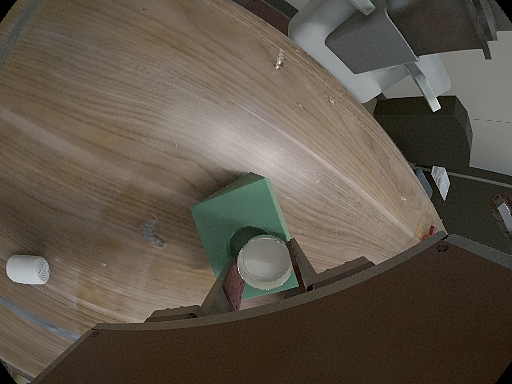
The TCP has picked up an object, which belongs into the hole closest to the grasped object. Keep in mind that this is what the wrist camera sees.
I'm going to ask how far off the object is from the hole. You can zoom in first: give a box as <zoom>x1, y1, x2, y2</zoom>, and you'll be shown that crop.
<zoom>220, 180, 370, 330</zoom>
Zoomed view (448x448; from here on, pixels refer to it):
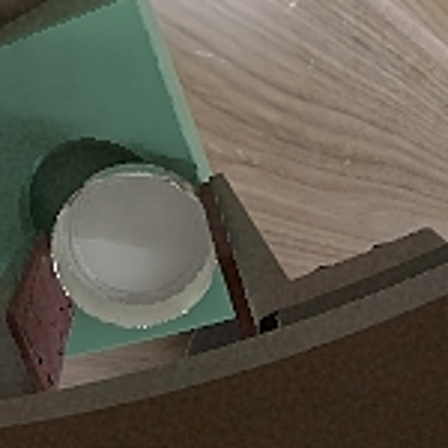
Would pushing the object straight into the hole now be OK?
Not yet. Tilt the object's back end 8 deg to the left, pivoting on its leading end. Move the object 12.7 mm to the left and 3.3 mm toward the top of the picture. Then slide it straight in.
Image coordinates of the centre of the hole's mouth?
[92, 215]
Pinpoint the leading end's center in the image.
[136, 236]
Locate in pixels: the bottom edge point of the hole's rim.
[92, 286]
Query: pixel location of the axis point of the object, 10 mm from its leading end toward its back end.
[134, 248]
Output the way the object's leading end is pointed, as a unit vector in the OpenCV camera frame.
[0.09, 0.02, 1.00]
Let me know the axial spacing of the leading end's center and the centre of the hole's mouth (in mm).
5.1 mm
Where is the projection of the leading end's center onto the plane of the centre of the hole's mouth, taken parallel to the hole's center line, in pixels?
[140, 229]
